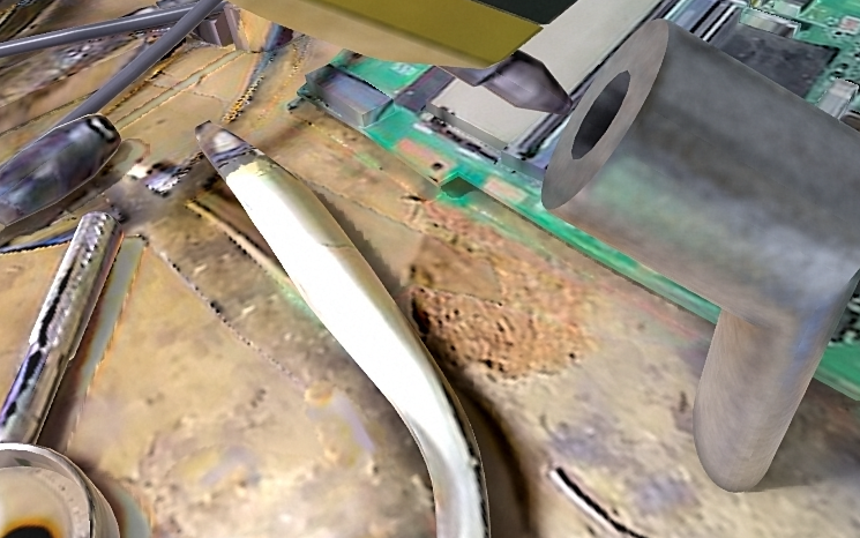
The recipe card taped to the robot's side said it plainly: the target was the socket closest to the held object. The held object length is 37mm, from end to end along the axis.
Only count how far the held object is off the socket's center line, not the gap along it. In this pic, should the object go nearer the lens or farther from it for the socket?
Farther
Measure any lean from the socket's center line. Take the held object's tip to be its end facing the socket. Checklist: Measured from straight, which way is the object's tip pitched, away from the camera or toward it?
The tip is pitched 5° away from the camera.
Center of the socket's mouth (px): (599,115)
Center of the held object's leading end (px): (568,107)
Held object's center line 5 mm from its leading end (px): (532,86)
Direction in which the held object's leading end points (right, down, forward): [0.87, 0.45, 0.19]
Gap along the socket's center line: 4.0 mm
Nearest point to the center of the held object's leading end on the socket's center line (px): (570,98)
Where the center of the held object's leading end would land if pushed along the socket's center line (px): (597,124)
